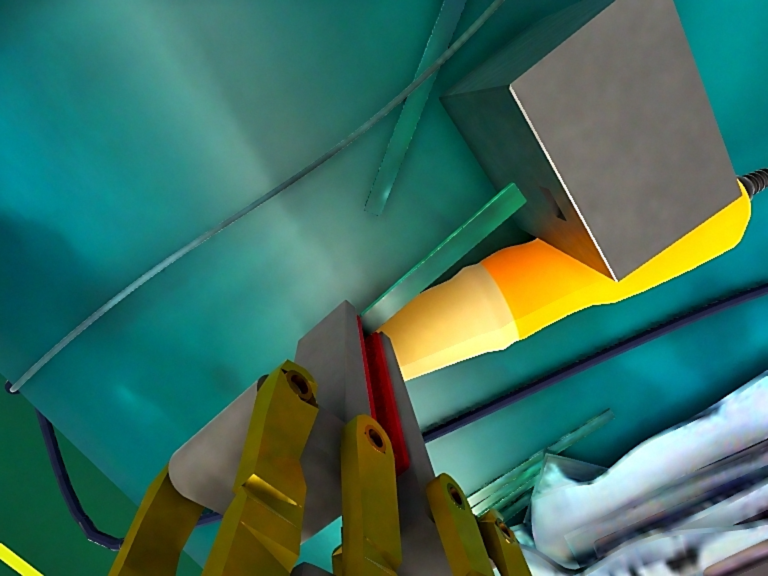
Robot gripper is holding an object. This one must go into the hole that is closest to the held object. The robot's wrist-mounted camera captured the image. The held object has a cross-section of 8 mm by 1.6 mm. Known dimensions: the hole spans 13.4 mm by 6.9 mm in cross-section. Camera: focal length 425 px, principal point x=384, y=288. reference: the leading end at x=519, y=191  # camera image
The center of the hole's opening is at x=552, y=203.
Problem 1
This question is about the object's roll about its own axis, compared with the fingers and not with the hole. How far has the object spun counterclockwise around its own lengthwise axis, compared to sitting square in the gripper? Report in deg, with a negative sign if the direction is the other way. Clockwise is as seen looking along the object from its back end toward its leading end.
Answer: -1
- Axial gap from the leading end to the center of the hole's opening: 8.0 mm
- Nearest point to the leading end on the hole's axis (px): x=532, y=218
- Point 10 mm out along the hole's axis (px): x=527, y=222
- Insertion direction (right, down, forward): [0.79, -0.60, -0.13]

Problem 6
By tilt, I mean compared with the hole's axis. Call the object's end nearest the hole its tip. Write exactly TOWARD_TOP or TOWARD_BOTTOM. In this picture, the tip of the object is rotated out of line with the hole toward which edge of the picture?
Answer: TOWARD_TOP

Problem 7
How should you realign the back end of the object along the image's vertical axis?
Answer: Tilt it up

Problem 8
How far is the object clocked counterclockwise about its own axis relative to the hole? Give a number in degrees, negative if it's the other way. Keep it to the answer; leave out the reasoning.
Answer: -5

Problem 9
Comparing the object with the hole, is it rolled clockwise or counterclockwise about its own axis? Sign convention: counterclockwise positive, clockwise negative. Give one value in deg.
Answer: -5

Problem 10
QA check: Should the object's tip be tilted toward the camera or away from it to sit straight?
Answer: The tip should be tilted 4° away from the camera.

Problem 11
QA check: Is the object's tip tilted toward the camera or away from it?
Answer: The tip is tilted 4° toward the camera.

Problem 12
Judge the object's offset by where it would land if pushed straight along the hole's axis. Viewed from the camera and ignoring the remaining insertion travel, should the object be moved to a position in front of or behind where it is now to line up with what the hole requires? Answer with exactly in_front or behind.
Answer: behind

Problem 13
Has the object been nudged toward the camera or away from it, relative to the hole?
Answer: Toward it
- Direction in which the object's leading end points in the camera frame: [0.74, -0.65, -0.20]
